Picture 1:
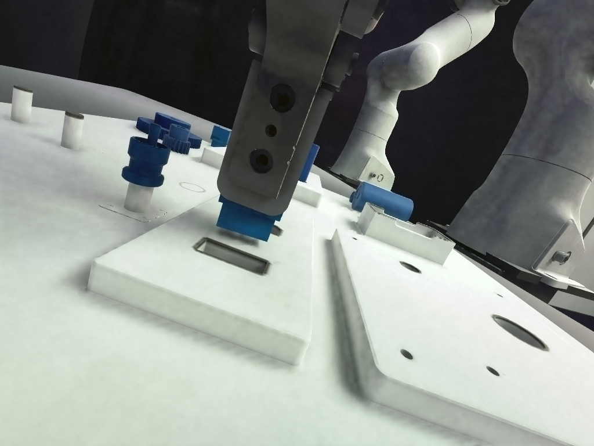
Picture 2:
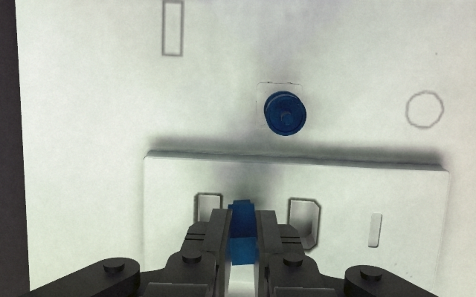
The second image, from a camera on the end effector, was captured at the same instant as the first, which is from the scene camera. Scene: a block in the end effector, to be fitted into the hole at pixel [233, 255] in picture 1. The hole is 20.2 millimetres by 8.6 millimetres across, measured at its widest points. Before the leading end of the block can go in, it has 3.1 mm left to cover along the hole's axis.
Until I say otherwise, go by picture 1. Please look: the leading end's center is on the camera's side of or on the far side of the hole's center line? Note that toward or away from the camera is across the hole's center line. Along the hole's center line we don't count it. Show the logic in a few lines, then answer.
Picture 1: leading end at [243, 230], hole at [233, 255]
Picture 2: leading end at [244, 221], hole at [208, 220]
Let g be the gap along the axis, d the offset away from picture 1's camera, and s the offset to the right in picture 1
s ≈ 0.5 mm
In picture 1 it looks 8.9 mm out along the axis: 0.9 g + 0.44 d = 8.9
In picture 2 it looks 13.5 mm across the axis (right is positive): 0.96 d + 0.29 s = 13.5
Solving: g = 3.1 mm, d = 13.9 mm
Answer: far side

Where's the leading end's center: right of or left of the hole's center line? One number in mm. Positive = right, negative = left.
0.5

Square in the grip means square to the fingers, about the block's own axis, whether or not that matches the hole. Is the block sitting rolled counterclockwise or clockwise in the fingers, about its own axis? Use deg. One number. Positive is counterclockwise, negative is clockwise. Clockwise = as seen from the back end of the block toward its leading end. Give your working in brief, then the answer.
Across its leading end, its midline runs from [217, 222] to [267, 238]
Square in the fingers, that would run from [218, 221] to [267, 240]
So it's rolled about 8° counterclockwise
Answer: 8

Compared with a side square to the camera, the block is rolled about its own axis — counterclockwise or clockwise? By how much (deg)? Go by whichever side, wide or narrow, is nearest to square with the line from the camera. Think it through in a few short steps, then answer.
Across its leading end, its midline runs from [217, 222] to [267, 238]
Square to the camera, that would run from [217, 222] to [267, 239]
So it's rolled about 2° counterclockwise
Answer: counterclockwise, 2 deg

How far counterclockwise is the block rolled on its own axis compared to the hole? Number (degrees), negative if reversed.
9
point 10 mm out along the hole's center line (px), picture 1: [243, 225]
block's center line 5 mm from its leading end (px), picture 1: [247, 217]
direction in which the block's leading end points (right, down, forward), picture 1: [-0.36, 0.89, 0.27]
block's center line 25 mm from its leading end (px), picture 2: [244, 249]
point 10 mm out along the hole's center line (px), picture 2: [206, 230]
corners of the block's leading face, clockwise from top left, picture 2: [233, 200], [250, 198], [255, 242], [238, 244]
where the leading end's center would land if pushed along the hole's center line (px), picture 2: [244, 218]
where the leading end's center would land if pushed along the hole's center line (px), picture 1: [240, 238]

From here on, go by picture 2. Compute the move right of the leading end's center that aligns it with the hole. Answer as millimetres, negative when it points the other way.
-13.8

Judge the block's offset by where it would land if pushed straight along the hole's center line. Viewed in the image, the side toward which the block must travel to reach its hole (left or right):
Left
